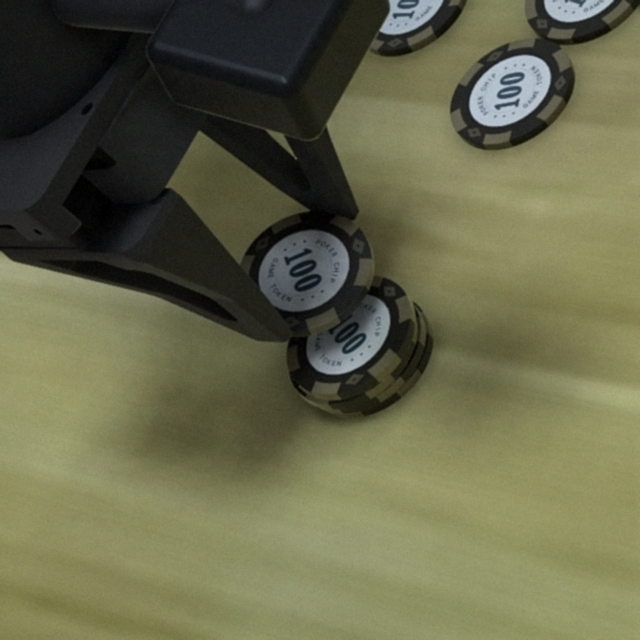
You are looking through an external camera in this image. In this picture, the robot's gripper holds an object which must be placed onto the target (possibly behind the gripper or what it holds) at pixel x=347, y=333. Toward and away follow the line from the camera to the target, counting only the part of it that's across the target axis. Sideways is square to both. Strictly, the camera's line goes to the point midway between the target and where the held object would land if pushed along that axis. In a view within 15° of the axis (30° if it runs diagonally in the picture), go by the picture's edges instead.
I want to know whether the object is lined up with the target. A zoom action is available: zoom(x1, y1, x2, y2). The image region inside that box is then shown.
zoom(160, 150, 440, 430)
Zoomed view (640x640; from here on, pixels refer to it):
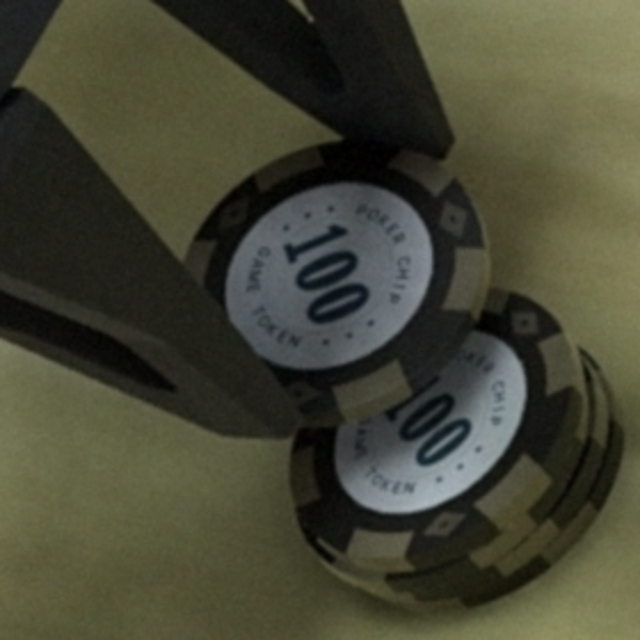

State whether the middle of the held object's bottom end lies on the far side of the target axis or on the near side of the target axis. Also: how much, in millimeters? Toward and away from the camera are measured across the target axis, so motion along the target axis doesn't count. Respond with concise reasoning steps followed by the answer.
Leading end at (336, 288), target at (428, 420)
Gap along the axis ≈ 11.6 mm
Pushed straight on, it lands at (381, 340)
Its miss has a component of 91.5 px to the far side
Scale that way ≈ 5.46 px/mm
Offset = 91.5 / 5.46 = 16.8 mm
Final answer: Far side, 16.8 mm

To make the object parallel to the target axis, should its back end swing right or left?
Left

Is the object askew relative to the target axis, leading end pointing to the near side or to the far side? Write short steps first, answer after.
If it were straight, the object would be seen about 48° from end-on
It's seen about 37° from end-on
Its back end leans 48 - 37 = 11° to the near side, so its leading end points to the far side
Final answer: Far side

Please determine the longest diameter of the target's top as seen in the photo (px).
324 px

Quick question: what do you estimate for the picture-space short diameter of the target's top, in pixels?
223 px

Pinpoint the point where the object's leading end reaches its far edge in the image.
(254, 190)

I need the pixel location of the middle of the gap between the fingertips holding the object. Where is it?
(345, 291)
